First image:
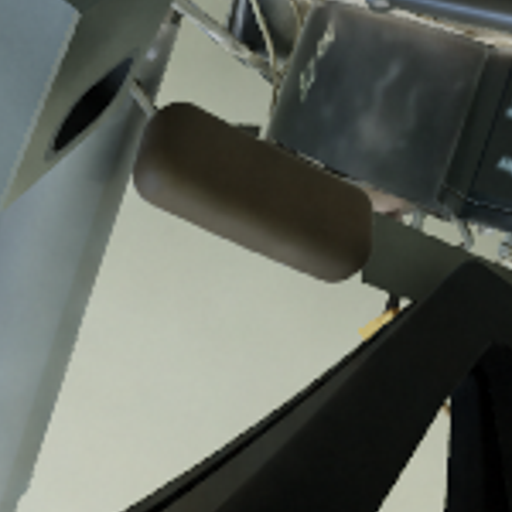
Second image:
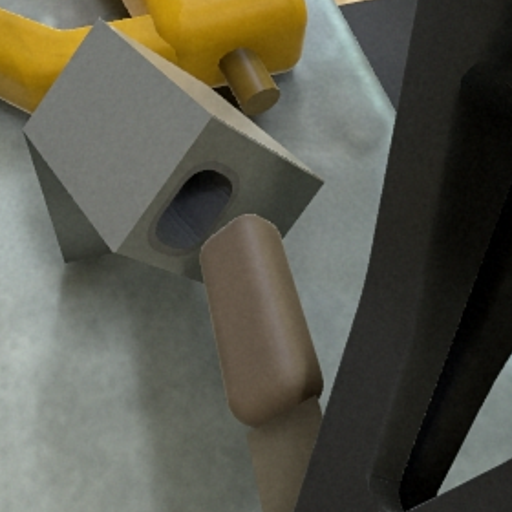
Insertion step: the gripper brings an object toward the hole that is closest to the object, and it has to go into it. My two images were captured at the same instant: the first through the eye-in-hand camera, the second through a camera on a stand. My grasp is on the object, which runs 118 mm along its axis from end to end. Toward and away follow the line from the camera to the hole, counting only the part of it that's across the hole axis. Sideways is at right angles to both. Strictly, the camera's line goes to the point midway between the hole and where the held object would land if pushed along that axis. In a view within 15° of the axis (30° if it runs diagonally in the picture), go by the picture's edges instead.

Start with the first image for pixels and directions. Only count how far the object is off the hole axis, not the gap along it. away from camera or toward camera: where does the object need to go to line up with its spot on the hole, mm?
away from camera, 3 mm

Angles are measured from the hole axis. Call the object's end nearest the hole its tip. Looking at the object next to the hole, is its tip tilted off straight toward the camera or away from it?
Its tip is tilted off toward the camera.

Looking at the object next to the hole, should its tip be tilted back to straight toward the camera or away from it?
Its tip should be tilted back away from the camera.

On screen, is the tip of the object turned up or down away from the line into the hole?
down
